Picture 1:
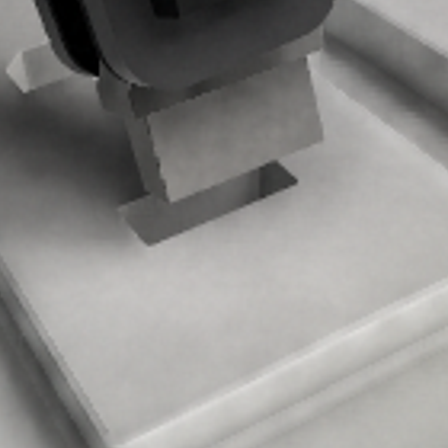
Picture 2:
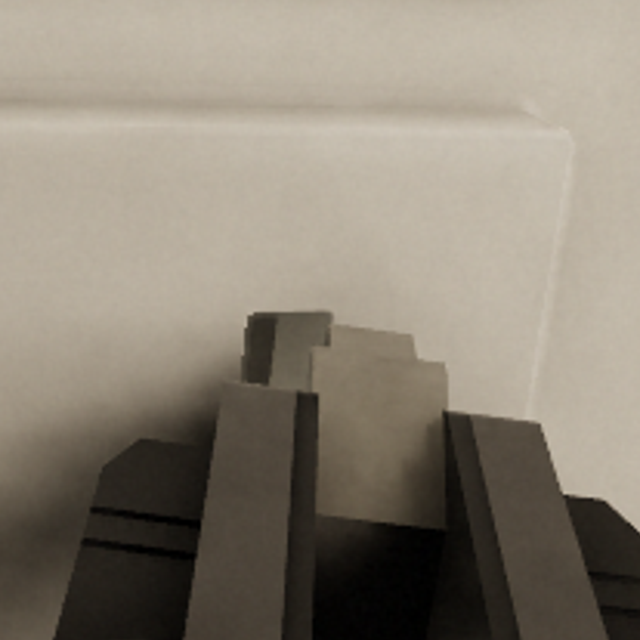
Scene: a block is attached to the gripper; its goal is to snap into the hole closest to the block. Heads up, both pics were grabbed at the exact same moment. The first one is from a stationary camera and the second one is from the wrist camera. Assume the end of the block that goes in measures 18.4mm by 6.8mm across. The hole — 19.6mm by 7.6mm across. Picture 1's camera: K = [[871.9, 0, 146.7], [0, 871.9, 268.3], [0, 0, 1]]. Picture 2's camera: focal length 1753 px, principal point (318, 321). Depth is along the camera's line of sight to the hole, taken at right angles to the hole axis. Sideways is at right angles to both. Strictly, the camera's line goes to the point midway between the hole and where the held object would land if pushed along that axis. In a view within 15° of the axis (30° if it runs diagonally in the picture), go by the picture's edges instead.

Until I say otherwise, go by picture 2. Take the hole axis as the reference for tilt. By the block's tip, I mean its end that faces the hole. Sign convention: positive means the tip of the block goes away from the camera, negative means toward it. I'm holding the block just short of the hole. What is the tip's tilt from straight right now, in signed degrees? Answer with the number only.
18.7

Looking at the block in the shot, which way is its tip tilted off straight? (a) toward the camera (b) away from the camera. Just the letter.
b

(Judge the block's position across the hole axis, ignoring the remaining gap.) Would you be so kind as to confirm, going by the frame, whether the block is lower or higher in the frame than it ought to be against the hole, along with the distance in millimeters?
Higher, 3.4 mm

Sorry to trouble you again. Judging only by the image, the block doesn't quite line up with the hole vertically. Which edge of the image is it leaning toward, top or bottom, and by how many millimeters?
Top, 3.4 mm

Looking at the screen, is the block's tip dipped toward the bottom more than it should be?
No

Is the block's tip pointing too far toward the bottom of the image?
No

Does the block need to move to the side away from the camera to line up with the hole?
No
